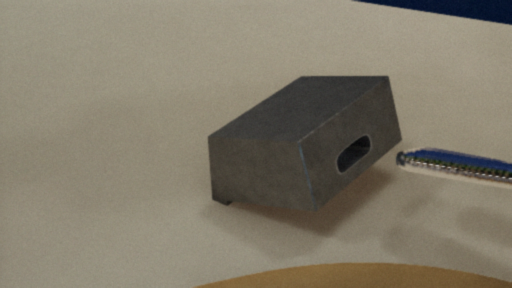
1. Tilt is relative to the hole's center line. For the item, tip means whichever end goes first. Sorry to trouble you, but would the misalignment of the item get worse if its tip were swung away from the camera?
No

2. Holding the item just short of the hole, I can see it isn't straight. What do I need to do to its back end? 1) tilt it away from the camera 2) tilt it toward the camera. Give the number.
2

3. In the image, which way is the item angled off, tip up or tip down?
Tip up

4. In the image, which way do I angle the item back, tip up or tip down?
Tip down

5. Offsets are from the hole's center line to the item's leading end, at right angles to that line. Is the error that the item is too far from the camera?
Yes

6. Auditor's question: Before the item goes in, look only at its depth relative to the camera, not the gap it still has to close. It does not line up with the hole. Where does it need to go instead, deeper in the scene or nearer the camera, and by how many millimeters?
Nearer the camera, 3.9 mm

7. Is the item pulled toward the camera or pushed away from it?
pushed
